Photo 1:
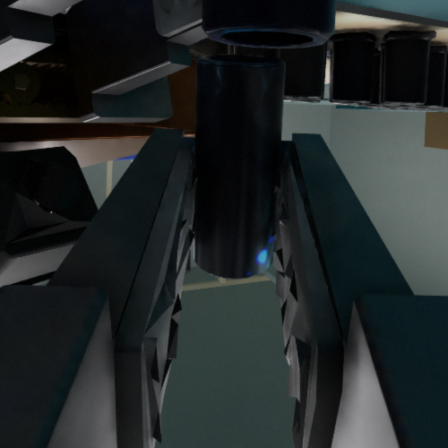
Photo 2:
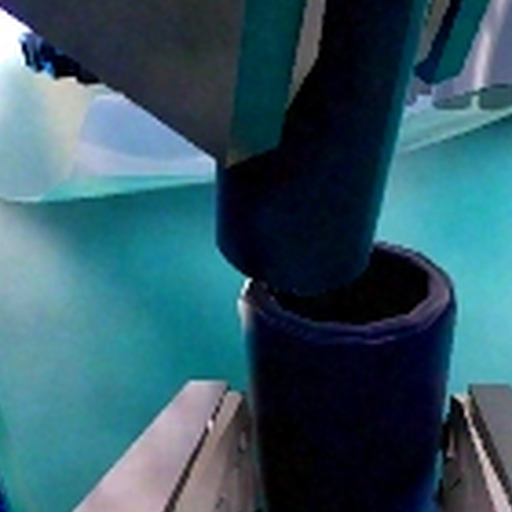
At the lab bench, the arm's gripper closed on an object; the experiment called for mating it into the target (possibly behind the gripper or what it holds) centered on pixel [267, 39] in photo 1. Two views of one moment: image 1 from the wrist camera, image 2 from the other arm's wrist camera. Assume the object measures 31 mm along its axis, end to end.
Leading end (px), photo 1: (241, 58)
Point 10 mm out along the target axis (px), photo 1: (263, 107)
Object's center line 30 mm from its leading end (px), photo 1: (234, 251)
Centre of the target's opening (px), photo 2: (349, 281)
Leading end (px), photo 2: (292, 249)
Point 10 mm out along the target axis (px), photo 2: (350, 153)
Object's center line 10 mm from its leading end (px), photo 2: (309, 114)
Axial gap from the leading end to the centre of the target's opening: 3.3 mm
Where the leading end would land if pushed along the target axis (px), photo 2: (294, 288)
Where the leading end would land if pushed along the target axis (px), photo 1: (242, 34)

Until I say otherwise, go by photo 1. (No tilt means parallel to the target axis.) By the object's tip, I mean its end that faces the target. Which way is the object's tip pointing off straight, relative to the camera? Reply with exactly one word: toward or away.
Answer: toward

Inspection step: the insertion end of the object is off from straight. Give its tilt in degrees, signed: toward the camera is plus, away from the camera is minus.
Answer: 12°

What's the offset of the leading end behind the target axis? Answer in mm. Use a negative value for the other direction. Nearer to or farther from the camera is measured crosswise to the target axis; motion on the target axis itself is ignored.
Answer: -3.2

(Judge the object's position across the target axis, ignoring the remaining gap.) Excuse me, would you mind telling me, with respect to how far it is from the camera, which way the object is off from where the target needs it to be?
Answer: Too near the camera

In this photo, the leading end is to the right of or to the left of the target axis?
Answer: Left

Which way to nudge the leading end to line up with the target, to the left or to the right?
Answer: Right

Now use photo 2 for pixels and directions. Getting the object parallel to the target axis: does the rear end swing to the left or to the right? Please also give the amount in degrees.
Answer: Left, 10°

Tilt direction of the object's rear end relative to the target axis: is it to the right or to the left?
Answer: Right
